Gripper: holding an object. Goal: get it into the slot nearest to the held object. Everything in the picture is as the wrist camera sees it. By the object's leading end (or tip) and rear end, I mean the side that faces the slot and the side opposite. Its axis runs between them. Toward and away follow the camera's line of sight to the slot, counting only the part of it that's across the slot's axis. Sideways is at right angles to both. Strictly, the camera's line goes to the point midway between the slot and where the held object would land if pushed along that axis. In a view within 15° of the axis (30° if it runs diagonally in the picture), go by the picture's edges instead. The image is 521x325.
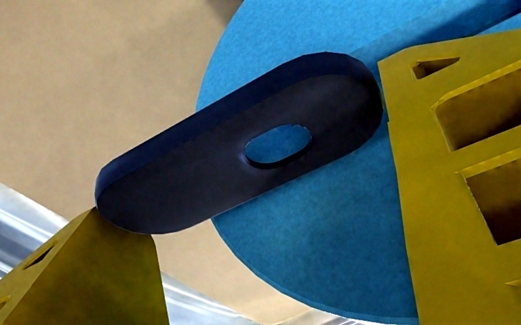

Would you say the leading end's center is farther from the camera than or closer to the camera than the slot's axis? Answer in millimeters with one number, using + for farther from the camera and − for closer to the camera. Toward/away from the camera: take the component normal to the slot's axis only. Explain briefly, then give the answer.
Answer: Leading end at [262, 186], slot at [390, 53]
Gap along the axis ≈ 9.7 mm
Pushed straight in, it lands at [289, 204]
Its miss has a component of 47.2 px closer to the camera
Scale that way ≈ 4.18 px/mm
Offset = 47.2 / 4.18 = 11.3 mm
=> -11.3
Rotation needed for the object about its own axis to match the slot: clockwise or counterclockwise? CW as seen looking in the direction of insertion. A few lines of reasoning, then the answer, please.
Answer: Across its leading end, its midline runs from [171, 229] to [371, 135]
Matched to the slot, that would run from [171, 225] to [373, 140]
So it's rolled about 2° counterclockwise
=> clockwise
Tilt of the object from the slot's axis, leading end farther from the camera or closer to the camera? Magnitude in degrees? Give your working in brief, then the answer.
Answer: If it were straight, the object would be seen about 39° from end-on
It's seen about 42° from end-on
Its rear end leans 42 - 39 = 3° farther from the camera, so its leading end points closer to the camera
=> 3° closer
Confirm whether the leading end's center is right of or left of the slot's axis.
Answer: left
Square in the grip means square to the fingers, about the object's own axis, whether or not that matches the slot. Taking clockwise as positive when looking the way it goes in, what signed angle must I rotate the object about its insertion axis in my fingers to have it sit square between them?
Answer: 2°
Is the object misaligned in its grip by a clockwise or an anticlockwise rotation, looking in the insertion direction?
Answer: Anticlockwise
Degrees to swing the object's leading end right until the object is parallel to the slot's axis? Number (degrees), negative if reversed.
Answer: 4
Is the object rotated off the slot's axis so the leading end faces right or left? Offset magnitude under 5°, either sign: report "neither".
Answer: neither
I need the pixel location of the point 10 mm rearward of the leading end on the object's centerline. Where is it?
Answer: [230, 159]
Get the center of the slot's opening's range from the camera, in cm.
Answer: 9.2 cm
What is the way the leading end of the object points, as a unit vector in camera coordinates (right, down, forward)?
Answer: [0.51, 0.47, 0.72]
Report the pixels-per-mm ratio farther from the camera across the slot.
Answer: 4.0
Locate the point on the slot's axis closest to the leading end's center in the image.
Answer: [372, 22]
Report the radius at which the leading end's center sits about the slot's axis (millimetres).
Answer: 35.0
